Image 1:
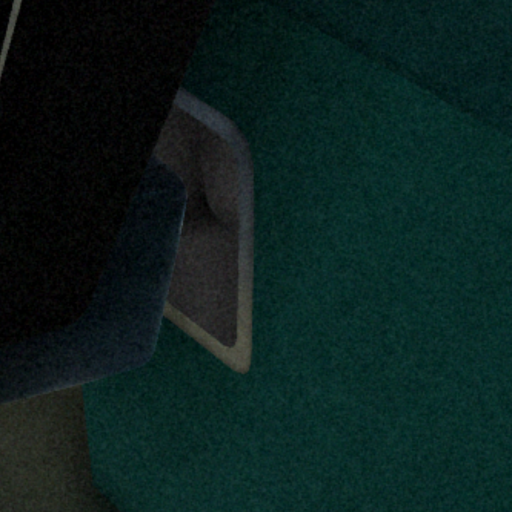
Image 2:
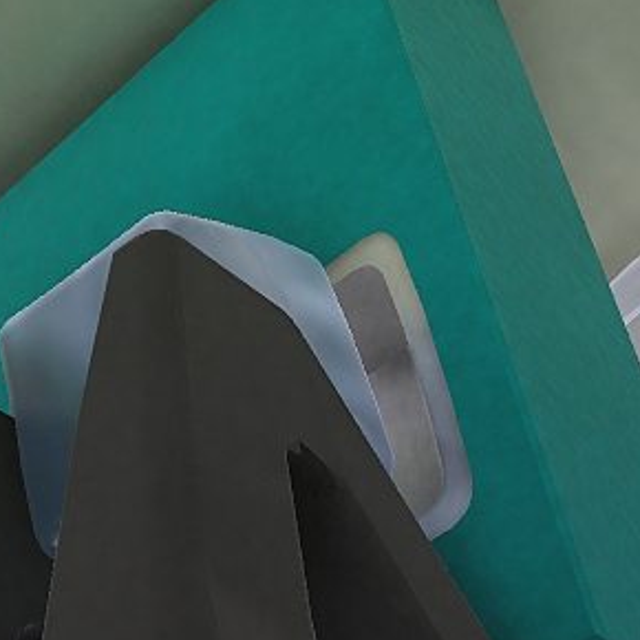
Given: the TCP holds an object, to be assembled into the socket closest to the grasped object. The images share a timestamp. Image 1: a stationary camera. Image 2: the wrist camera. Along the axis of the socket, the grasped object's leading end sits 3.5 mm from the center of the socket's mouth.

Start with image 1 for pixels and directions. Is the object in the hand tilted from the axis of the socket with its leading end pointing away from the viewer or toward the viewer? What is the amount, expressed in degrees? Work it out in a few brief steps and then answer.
Leading end at [123, 221]
10 mm back along its center line: [10, 246]
If it were straight, that would be at [13, 265]
The difference has a component of 3.4 px toward the viewer
At about 4.78 px/mm, that's 3.4 / 4.78 = 0.7 mm
Its tail end leans asin(0.7 / 10) = 4° that way, so its leading end points away from the viewer
Answer: Away, 4°
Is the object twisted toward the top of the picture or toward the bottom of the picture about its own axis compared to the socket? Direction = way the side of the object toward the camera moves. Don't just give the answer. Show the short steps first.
Across its leading end, its midline runs from [113, 311] to [134, 123]
Matched to the socket, that would run from [116, 314] to [130, 120]
So it's rolled about 3° toward the bottom of the picture
Answer: Down
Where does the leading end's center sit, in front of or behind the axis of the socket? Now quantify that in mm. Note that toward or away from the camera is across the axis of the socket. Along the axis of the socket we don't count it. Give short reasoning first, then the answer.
Image 1: leading end at [123, 221], socket at [162, 203]
Image 2: leading end at [274, 421], socket at [306, 442]
Let g be the gap along the axis, d the offset away from image 1's camera, and s the offset downward in image 1
s ≈ 0.2 mm
In image 1 it looks 3.4 mm out along the axis: 0.89 g + 0.45 d = 3.4
In image 2 it looks -0.6 mm across the axis (down is positive): -0.99 d - 0.14 s = -0.6
Solving: g = 3.5 mm, d = 0.6 mm
Answer: Behind, 0.6 mm
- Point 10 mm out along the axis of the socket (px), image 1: [55, 246]
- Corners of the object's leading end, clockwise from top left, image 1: [73, 72], [200, 179], [173, 371], [58, 256]
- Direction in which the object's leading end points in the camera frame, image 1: [0.76, -0.23, 0.61]
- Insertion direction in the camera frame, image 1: [0.76, -0.37, 0.54]
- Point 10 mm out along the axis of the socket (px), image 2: [206, 405]
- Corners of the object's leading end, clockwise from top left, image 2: [154, 371], [337, 251], [412, 480], [212, 589]
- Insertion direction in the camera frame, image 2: [0.71, 0.28, 0.64]
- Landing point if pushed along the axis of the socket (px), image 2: [308, 434]
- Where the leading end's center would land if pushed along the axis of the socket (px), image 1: [160, 206]
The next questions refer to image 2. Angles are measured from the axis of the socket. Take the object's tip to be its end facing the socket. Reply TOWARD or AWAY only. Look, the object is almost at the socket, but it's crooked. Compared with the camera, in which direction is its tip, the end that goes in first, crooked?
AWAY
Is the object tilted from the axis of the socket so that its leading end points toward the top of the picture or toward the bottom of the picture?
Up
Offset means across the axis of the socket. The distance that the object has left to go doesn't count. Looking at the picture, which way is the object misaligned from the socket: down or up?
Up
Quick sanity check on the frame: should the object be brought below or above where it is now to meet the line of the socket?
Below
